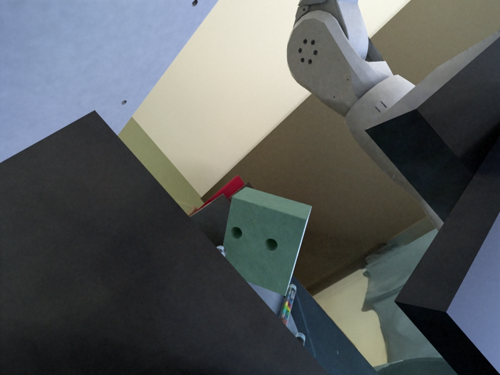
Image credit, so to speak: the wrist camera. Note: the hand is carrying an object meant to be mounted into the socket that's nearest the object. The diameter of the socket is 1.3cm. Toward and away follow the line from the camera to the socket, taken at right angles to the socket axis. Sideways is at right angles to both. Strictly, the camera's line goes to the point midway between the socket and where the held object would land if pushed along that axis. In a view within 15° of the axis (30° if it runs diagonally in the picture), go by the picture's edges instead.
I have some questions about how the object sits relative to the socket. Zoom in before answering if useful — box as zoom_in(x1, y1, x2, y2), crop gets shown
zoom_in(180, 190, 280, 290)
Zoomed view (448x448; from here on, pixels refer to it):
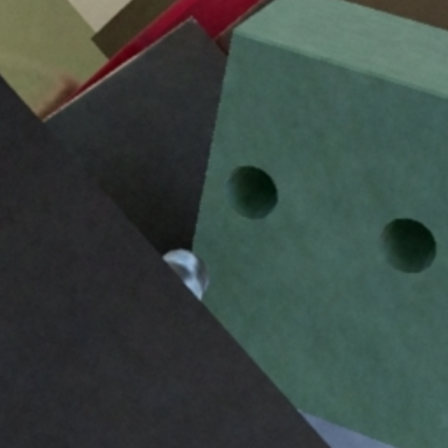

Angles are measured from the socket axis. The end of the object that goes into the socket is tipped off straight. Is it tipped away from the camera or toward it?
away

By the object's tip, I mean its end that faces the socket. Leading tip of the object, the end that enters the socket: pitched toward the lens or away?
Away

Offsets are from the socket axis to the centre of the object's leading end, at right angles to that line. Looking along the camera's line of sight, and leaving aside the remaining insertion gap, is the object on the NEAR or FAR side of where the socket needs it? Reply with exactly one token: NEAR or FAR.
FAR

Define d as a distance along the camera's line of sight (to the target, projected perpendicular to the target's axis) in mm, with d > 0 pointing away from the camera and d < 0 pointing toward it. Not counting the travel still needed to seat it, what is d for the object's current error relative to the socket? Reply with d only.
7.2
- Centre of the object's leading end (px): [182, 274]
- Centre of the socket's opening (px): [250, 192]
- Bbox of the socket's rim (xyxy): [224, 165, 277, 219]
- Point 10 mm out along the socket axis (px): [234, 210]
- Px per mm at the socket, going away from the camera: 3.9
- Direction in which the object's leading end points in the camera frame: [0.08, -0.10, 0.99]
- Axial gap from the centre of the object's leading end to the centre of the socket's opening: 29.4 mm
